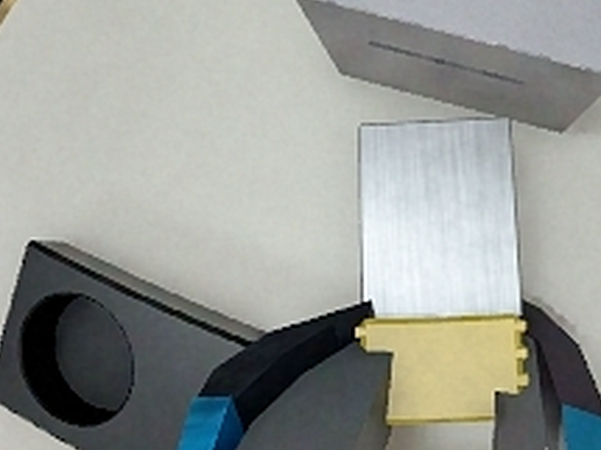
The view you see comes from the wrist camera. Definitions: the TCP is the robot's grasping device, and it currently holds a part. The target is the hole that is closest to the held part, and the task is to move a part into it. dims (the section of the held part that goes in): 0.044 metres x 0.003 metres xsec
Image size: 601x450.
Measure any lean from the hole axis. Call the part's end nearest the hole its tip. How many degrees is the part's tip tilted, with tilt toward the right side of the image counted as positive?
-17°
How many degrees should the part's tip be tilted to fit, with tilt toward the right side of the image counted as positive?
17°
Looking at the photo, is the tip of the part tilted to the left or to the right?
To the left.
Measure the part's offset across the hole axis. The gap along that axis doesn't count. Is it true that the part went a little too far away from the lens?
Yes
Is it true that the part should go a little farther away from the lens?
No
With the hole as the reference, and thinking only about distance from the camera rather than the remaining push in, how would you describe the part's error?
Further from the camera than the target
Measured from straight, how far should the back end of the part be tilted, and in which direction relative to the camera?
8°, away from the camera
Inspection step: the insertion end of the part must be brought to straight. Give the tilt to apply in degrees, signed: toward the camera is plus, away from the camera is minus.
8°
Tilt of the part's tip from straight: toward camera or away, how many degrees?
Away, 8°
